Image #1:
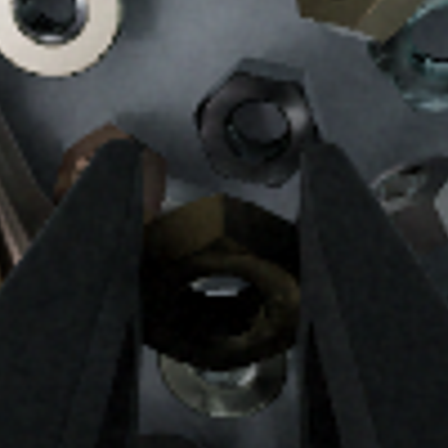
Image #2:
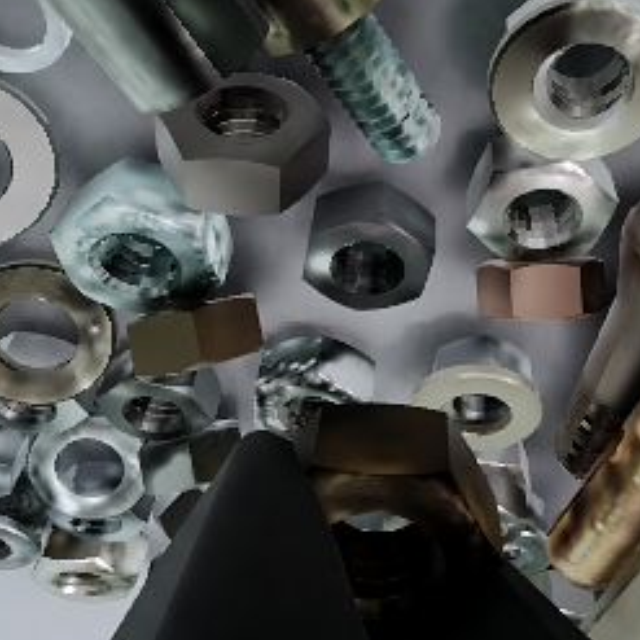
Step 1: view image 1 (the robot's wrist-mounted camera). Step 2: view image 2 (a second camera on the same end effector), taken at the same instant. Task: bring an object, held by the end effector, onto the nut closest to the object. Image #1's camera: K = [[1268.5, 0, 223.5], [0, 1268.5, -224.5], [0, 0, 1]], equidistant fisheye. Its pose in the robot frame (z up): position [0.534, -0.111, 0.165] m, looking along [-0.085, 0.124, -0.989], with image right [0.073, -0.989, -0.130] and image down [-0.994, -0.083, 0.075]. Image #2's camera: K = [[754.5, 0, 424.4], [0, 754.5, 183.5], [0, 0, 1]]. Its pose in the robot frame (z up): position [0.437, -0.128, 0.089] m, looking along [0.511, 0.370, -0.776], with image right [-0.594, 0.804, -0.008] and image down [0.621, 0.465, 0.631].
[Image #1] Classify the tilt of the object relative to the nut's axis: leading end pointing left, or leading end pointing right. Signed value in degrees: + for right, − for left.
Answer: -12
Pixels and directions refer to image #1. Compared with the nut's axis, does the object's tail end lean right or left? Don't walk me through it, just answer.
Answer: right
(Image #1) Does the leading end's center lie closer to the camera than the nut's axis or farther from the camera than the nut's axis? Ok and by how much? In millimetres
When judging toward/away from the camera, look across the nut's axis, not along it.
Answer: farther, 3.7 mm
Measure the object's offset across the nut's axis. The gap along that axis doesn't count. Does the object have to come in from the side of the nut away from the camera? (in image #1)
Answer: Yes
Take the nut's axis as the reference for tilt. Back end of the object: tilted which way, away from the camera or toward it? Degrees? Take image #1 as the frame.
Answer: Away from the camera, 13°
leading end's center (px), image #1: (219, 259)
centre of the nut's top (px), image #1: (257, 131)
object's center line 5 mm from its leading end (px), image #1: (220, 296)
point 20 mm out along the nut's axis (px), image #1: (235, 205)
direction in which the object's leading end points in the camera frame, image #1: [-0.01, -0.34, 0.94]
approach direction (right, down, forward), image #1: [0.13, -0.07, 0.99]
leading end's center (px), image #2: (379, 484)
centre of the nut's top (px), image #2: (367, 269)
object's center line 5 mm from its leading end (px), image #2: (376, 539)
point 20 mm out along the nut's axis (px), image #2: (350, 448)
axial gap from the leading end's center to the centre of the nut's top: 24.4 mm
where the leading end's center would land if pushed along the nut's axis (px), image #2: (392, 250)
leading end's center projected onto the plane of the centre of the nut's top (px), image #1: (249, 162)
